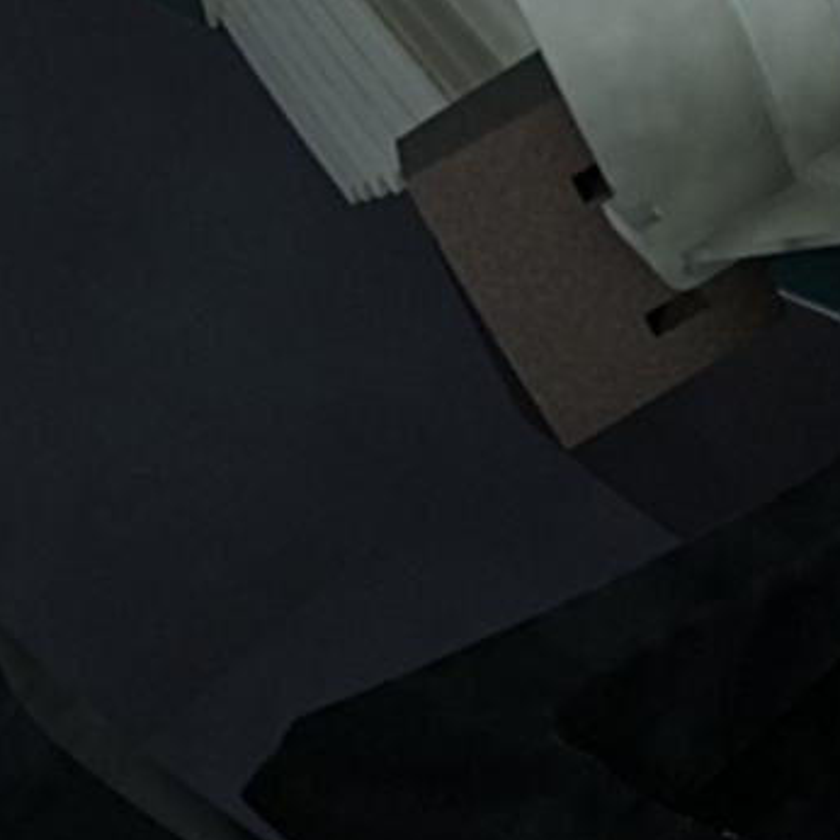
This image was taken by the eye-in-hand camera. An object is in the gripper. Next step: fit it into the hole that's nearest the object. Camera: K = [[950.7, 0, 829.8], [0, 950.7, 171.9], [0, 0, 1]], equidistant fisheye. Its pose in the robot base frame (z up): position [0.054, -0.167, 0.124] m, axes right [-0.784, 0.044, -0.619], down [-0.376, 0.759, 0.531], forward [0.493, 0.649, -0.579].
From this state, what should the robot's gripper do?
Move the object 3.1 mm to the left and 3.1 mm toward the top of the picture. Then slide it straight in.
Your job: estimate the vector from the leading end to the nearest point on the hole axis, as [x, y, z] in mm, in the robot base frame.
[2.0, -3.6, 1.7]
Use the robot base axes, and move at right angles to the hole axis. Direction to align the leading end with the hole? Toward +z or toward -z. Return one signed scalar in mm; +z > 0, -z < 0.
1.7
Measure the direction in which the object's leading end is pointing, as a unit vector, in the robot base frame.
[0.89, 0.33, -0.31]
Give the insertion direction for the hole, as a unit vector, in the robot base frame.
[0.88, 0.35, -0.33]
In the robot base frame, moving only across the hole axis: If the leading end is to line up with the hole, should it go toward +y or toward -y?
-y
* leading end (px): [638, 197]
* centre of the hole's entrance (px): [609, 173]
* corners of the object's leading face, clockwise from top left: [600, 203], [662, 166], [674, 191], [613, 228]
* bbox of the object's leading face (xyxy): [600, 166, 674, 228]
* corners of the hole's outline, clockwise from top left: [570, 177], [635, 141], [648, 169], [584, 205]
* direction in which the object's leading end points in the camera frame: [-0.49, -0.25, 0.83]
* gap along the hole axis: 5.7 mm
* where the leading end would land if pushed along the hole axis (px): [628, 188]
